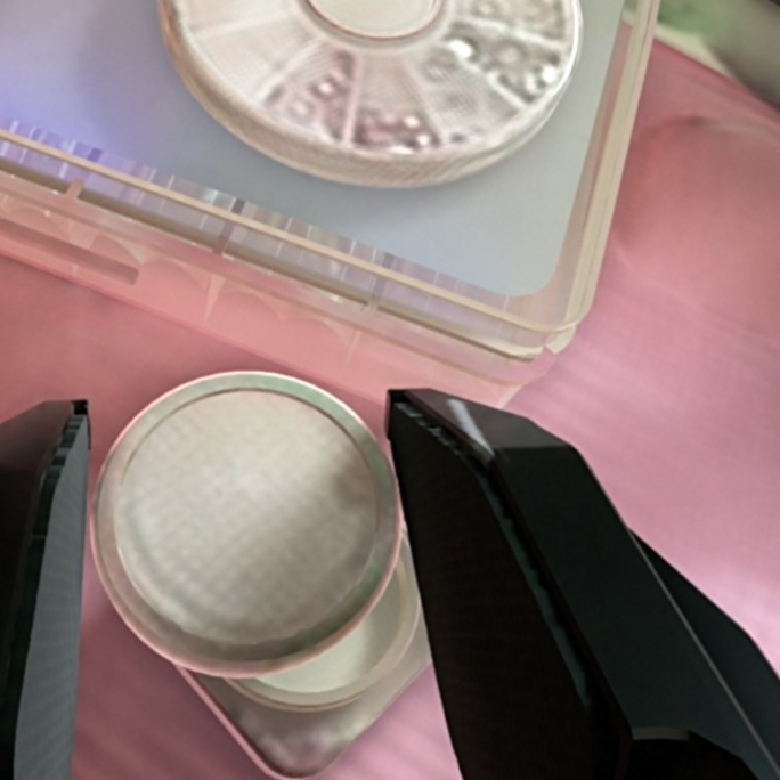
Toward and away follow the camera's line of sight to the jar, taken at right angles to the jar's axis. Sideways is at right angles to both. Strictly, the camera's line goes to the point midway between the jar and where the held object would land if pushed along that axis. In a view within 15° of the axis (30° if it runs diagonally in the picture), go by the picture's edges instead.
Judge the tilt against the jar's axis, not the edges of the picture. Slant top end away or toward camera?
away
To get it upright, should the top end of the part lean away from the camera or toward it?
away
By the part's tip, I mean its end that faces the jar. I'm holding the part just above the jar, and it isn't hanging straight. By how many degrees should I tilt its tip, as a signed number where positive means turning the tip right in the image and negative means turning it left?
-1.6°
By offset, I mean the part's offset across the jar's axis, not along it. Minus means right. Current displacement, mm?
8.7 mm
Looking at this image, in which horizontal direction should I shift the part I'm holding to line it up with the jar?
To the right.
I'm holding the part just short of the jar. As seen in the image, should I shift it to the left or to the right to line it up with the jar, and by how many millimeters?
To the right, 8.7 mm
